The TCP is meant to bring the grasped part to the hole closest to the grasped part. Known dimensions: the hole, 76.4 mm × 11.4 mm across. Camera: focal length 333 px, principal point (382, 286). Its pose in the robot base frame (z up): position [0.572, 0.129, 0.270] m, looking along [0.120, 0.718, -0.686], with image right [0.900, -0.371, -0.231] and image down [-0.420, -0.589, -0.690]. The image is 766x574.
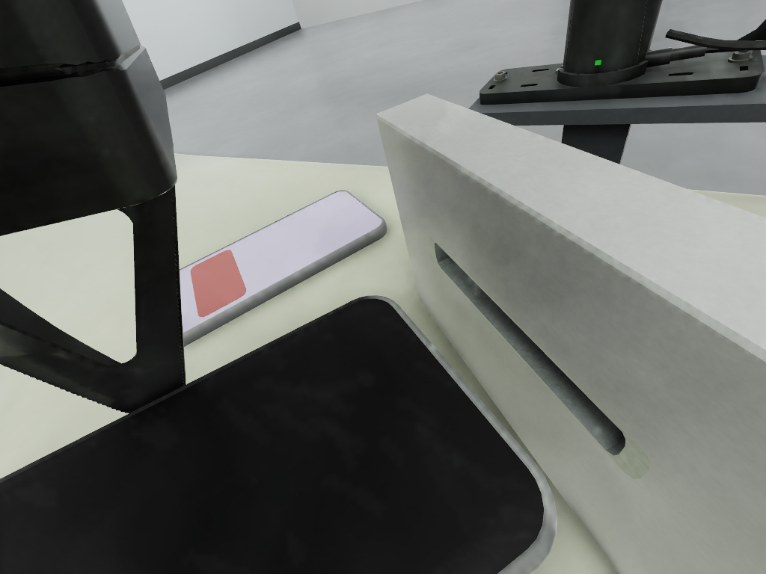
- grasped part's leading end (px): (453, 374)
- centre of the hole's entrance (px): (501, 322)
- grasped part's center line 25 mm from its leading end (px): (368, 426)
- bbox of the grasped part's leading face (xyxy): [390, 292, 561, 502]
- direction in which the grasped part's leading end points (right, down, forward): [0.87, -0.44, 0.24]
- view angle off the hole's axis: 68°
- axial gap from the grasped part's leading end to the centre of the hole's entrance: 19.6 mm
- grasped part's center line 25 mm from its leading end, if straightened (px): (365, 419)
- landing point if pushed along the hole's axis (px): (518, 340)
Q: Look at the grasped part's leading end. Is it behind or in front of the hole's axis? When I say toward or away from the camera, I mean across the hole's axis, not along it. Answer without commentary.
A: in front
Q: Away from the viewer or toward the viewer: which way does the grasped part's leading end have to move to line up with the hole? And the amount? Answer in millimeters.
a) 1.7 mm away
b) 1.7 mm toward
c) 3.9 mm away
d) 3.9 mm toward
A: c
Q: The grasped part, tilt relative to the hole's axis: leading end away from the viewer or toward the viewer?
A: away
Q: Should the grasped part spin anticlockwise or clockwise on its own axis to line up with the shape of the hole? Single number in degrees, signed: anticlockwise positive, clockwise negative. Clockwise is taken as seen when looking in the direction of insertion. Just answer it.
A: 0
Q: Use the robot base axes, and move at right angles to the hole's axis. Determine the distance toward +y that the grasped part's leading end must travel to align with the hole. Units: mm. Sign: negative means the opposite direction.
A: 7.4
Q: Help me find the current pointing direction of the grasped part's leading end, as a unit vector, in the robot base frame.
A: [0.99, 0.11, -0.06]
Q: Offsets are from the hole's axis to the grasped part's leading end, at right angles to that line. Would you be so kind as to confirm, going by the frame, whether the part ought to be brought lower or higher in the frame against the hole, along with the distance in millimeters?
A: Higher, 6.4 mm
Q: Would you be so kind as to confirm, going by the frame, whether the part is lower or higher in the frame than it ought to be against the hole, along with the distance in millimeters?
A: Lower, 6.4 mm
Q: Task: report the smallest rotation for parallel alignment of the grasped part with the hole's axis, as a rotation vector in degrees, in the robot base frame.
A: [0, -3, -6]
